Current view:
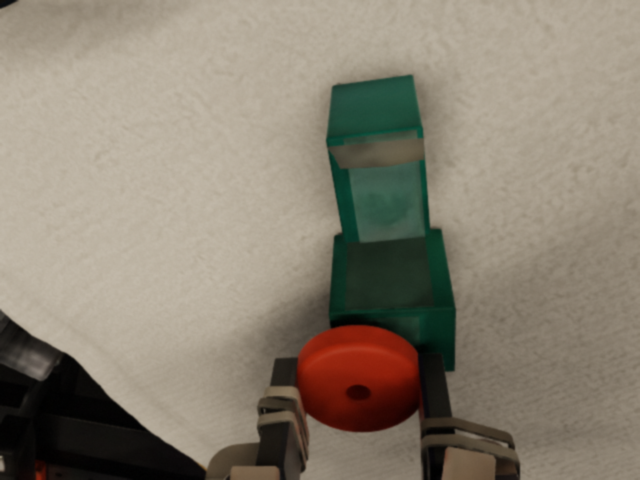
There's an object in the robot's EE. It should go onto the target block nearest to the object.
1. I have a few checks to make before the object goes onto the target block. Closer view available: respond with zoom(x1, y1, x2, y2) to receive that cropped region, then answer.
zoom(210, 120, 570, 480)
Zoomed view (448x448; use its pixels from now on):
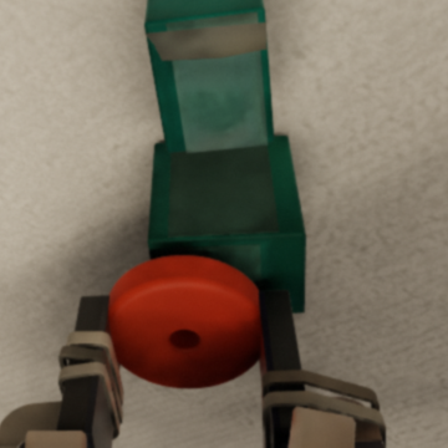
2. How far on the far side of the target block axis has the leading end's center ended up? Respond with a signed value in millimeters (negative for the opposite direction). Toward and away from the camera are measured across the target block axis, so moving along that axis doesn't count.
3.8
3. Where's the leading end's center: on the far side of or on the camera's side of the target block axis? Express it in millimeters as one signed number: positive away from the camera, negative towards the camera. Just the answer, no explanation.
3.8
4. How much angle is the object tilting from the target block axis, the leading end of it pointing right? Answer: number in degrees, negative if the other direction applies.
1
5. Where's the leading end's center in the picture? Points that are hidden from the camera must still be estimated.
(185, 308)
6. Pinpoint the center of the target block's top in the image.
(228, 282)
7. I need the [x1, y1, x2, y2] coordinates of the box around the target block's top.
[147, 236, 305, 322]
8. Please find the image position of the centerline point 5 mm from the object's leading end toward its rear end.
(185, 325)
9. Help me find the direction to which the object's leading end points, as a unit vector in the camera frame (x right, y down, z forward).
[0.07, -0.58, 0.81]
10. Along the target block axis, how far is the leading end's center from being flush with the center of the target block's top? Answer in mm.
4.5 mm
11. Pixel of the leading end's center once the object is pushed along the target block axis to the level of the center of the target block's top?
(185, 294)
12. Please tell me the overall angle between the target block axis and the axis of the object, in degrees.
1
